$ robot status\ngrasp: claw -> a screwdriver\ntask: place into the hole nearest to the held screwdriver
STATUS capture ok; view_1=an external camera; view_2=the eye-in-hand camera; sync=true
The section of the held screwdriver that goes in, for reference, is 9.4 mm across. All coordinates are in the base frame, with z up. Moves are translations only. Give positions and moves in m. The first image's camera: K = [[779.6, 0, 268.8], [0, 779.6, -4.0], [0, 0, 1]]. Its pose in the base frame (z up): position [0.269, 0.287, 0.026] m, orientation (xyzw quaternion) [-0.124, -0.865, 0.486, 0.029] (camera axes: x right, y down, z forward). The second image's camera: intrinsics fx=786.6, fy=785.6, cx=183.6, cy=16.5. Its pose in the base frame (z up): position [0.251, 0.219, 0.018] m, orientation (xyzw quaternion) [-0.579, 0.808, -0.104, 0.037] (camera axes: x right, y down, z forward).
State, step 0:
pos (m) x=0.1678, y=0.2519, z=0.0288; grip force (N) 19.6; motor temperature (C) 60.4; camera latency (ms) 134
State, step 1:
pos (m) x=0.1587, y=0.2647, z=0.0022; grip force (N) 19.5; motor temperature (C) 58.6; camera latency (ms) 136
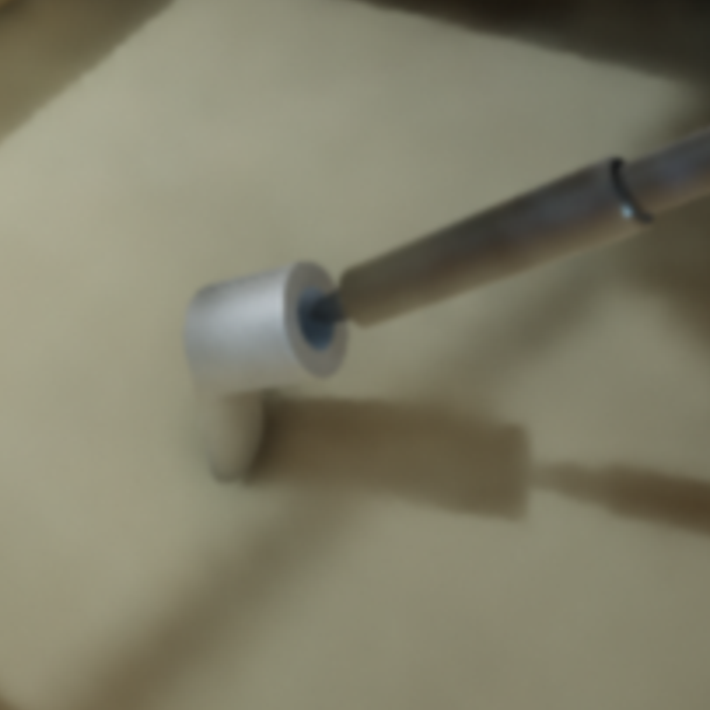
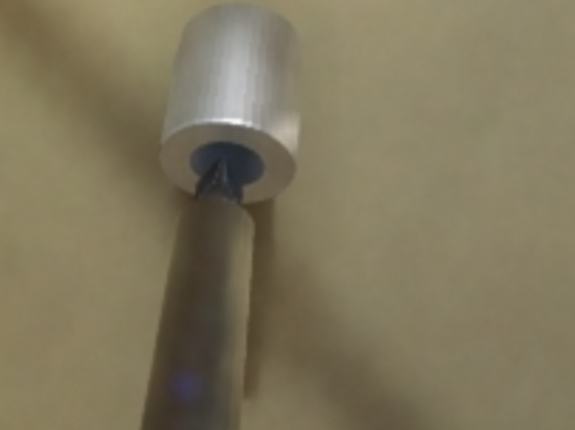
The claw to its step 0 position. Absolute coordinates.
x=0.1678, y=0.2519, z=0.0288
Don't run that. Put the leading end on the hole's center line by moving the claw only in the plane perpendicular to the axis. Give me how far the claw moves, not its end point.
x=-0.0011, y=-0.0003, z=-0.0013
